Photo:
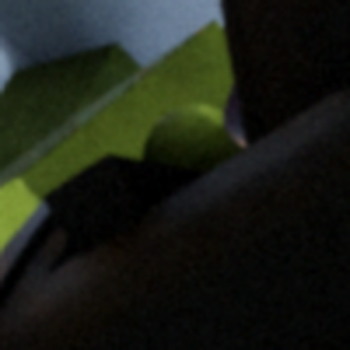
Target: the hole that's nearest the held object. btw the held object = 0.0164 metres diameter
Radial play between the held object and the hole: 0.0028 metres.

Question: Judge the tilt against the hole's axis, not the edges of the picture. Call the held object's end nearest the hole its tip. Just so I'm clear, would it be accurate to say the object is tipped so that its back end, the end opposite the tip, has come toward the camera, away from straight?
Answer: No
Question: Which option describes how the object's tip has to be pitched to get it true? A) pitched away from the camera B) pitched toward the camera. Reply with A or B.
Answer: A
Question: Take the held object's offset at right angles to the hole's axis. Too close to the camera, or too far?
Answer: Too close.
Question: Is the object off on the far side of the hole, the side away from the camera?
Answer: No
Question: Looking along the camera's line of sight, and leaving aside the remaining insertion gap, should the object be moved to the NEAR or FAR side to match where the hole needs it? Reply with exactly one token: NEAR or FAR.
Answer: FAR
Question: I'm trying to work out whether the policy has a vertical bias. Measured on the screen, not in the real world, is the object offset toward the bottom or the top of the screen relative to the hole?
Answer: Top
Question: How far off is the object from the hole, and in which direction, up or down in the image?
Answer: 2.0 mm up
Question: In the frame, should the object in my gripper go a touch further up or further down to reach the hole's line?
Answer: down
